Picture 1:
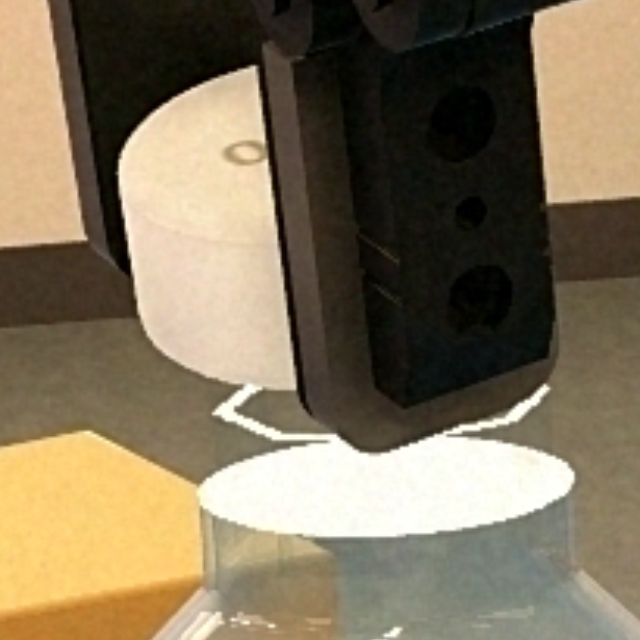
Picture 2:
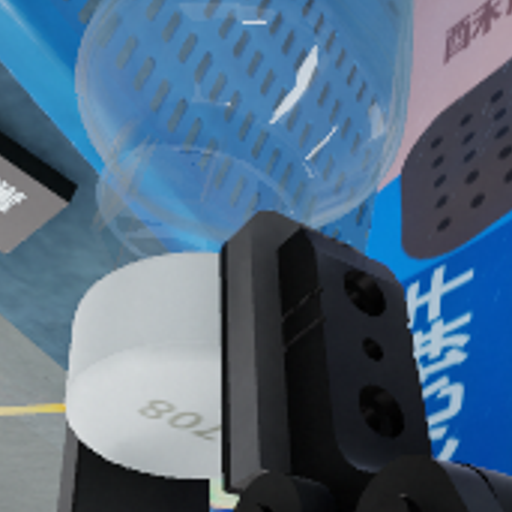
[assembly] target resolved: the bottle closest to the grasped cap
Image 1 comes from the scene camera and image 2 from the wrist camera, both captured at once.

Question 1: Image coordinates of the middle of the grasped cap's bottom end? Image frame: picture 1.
[341, 299]
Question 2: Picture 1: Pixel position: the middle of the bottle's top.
[381, 399]
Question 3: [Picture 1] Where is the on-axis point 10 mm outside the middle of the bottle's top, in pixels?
[375, 291]
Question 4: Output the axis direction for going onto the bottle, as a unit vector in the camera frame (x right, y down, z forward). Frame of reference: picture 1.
[0.06, 0.96, 0.28]
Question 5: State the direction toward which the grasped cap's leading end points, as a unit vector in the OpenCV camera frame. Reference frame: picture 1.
[0.12, 0.86, 0.50]
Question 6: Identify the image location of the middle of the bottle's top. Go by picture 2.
[185, 260]
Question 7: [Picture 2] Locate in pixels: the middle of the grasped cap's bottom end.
[199, 326]
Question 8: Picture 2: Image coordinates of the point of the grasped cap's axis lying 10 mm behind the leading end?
[199, 384]
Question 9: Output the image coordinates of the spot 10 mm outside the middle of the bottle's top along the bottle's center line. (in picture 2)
[167, 314]
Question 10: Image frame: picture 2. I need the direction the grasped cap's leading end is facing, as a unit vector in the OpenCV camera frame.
[-0.02, -0.62, 0.79]
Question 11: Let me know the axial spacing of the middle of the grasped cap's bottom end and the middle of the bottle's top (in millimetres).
10.2
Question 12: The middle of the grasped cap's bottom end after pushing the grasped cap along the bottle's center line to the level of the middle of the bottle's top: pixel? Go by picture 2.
[216, 269]
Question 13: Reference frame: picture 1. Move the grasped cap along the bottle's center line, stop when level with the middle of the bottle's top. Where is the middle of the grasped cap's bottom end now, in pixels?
[347, 411]
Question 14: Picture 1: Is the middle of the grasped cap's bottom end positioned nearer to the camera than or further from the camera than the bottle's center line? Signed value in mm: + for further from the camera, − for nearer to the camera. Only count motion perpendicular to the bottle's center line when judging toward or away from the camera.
-3.8
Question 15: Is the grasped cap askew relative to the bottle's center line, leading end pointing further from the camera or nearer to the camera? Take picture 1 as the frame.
further
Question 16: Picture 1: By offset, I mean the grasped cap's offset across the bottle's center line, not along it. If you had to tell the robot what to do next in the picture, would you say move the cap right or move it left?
I'd say move it right.
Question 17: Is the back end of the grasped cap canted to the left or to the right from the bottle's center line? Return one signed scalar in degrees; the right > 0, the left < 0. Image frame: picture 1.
-3.9
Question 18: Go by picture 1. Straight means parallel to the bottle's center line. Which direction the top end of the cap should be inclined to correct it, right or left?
It should be inclined to the right.
